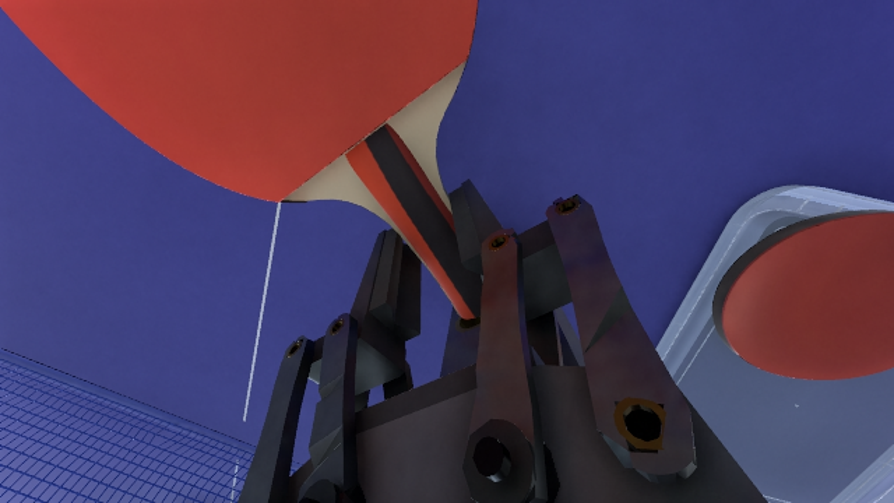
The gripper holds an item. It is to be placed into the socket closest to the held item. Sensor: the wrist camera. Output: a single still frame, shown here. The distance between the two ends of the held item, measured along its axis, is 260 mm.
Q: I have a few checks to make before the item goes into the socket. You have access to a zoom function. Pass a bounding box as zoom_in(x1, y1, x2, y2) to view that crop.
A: zoom_in(280, 60, 590, 370)
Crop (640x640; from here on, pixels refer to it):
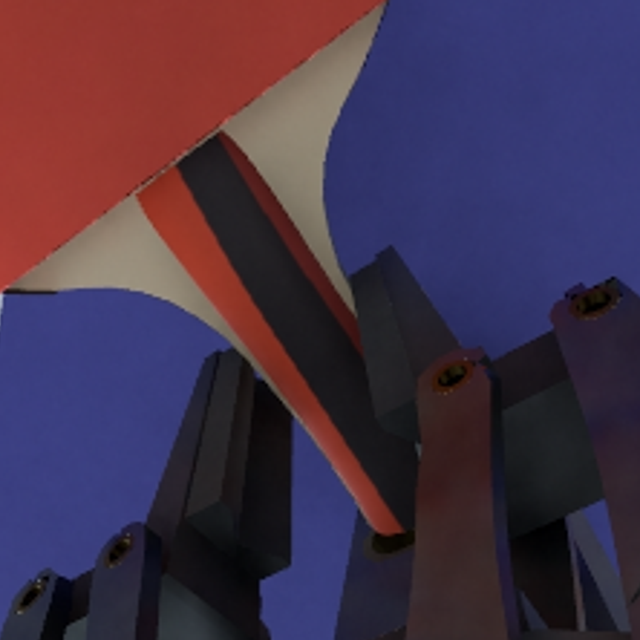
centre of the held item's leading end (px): (423, 494)
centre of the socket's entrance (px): (424, 511)
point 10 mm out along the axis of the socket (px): (404, 485)
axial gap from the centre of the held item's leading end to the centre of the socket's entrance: 5 mm
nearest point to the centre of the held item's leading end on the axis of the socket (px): (414, 499)
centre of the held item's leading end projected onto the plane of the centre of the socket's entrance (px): (433, 507)
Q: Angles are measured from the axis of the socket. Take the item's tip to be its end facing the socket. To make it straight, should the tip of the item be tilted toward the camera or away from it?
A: The tip should be tilted 13.4° toward the camera.
